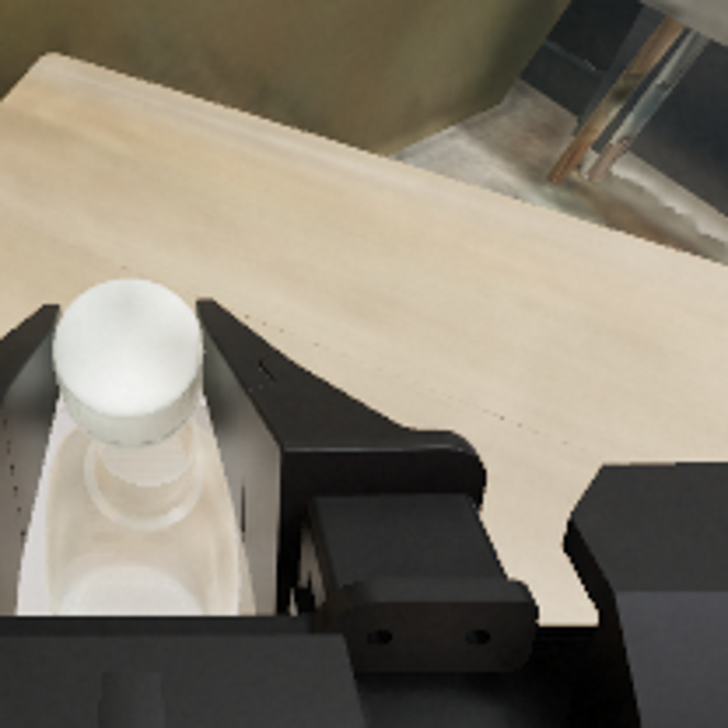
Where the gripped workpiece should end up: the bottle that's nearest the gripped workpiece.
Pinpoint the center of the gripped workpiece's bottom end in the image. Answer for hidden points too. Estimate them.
x=131, y=380

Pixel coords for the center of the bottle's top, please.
x=146, y=433

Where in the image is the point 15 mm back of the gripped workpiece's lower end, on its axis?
x=128, y=350

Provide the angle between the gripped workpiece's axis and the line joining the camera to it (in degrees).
24.0 degrees

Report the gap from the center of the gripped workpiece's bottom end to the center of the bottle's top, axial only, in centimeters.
1.28 cm

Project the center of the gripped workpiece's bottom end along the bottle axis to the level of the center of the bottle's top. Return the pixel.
x=129, y=407

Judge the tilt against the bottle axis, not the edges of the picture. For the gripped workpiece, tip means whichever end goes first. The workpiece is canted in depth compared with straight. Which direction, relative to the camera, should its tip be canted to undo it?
Toward the camera

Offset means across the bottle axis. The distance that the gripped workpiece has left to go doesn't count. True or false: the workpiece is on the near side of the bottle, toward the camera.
False

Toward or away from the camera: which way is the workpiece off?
Away from the camera

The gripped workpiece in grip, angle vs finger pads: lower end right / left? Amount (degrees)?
left, 0.1 degrees
